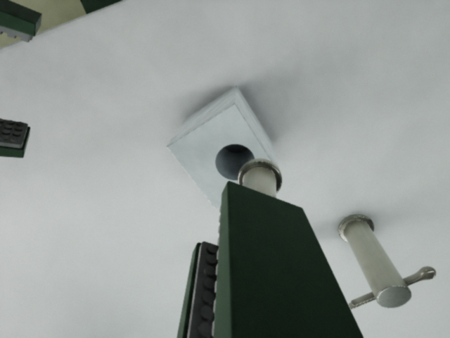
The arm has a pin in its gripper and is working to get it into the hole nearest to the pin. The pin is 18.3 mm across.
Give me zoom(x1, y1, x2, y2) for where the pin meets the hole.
zoom(170, 90, 340, 260)
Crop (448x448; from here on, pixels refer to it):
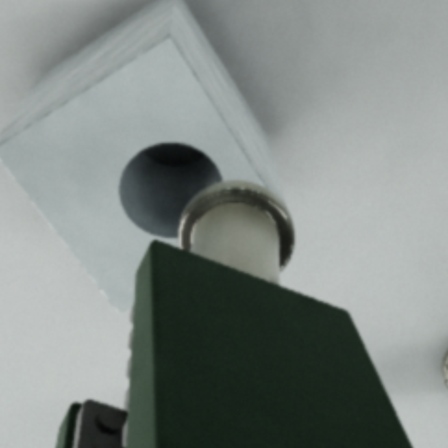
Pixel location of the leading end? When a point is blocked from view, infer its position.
(236, 231)
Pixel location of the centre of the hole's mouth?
(171, 191)
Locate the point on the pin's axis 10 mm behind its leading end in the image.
(233, 261)
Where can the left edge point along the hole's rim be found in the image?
(119, 192)
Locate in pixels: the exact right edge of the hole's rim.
(224, 190)
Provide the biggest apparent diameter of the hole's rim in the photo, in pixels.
105
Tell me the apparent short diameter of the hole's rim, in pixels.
95
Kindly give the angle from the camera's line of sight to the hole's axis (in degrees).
25
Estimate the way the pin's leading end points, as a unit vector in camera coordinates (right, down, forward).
[0.15, -0.42, 0.90]
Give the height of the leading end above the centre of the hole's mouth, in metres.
0.0311
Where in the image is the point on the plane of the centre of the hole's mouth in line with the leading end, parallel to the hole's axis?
(228, 157)
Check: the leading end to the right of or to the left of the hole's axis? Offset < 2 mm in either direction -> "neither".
Right
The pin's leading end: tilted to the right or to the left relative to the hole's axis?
Right
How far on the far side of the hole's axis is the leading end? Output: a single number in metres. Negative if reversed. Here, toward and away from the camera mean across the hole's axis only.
-0.0073
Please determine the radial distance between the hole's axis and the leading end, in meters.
0.0137
